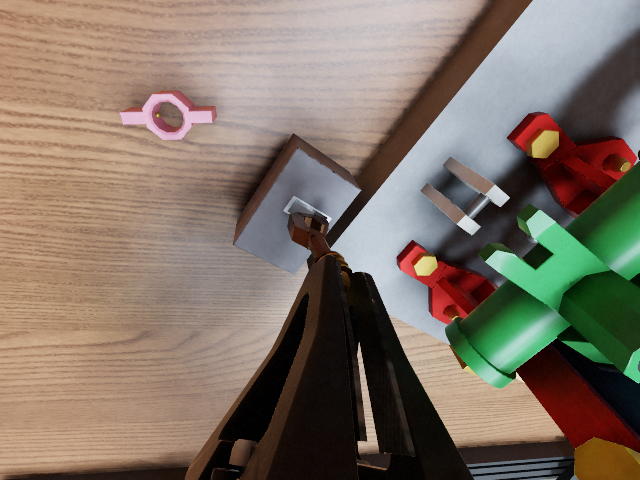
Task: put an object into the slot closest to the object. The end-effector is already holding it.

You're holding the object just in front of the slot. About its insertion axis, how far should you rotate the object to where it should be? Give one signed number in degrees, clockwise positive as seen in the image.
+22°
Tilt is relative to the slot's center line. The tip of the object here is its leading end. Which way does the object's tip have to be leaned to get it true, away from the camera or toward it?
Toward
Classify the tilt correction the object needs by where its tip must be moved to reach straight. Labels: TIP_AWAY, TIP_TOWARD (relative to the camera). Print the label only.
TIP_TOWARD
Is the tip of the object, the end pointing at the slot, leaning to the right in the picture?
No
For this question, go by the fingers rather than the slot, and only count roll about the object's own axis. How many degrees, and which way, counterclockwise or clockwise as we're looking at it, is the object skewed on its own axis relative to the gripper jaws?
15 degrees counterclockwise
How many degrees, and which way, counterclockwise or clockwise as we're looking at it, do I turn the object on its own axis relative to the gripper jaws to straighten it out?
15 degrees clockwise
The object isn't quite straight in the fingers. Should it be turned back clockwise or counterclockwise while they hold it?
It should be turned back clockwise, 15 degrees.
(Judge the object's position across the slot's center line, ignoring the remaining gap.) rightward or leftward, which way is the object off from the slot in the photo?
leftward
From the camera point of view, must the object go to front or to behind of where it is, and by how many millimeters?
To front, 2 mm
